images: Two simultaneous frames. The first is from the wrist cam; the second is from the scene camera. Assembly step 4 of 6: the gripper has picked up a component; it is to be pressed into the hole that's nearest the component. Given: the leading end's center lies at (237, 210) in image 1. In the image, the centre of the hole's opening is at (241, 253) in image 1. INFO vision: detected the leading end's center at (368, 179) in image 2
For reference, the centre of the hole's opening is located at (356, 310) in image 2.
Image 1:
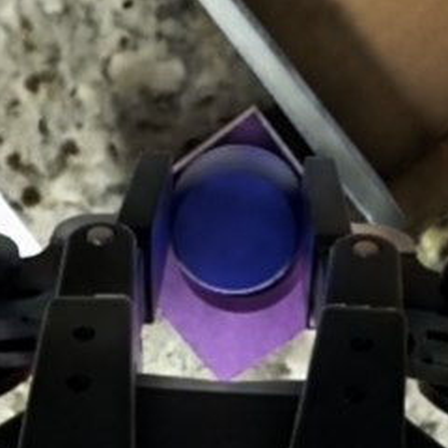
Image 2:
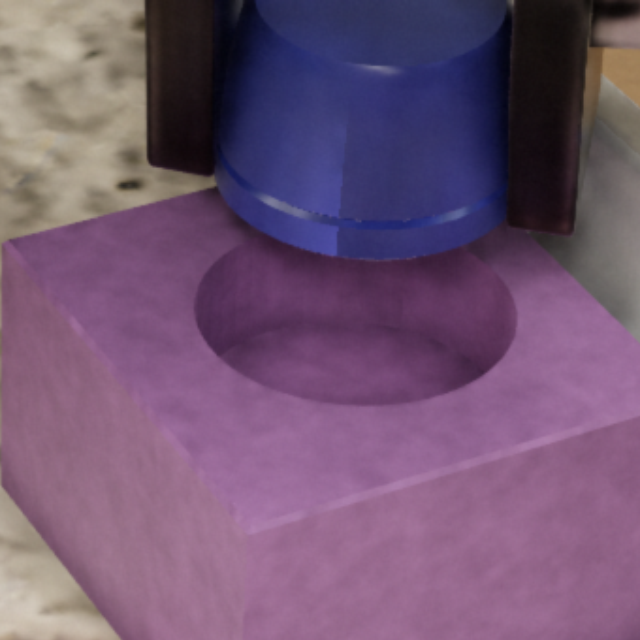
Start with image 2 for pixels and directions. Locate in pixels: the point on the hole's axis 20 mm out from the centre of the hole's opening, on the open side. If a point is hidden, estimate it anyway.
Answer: (367, 143)
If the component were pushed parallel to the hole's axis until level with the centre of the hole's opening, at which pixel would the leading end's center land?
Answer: (363, 241)
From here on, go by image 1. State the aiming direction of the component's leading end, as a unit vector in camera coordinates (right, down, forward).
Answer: [0.04, -0.06, 1.00]
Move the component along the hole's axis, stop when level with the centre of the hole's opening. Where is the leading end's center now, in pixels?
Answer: (238, 204)
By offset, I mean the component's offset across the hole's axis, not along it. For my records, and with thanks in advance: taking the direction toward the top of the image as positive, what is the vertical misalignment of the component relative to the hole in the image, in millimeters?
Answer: +12.6 mm
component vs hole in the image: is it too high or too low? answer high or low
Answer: high
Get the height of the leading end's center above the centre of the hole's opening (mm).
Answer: 7.6
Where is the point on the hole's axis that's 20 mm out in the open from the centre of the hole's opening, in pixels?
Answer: (239, 277)
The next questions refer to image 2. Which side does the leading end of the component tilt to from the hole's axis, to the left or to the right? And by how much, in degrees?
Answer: 0 degrees
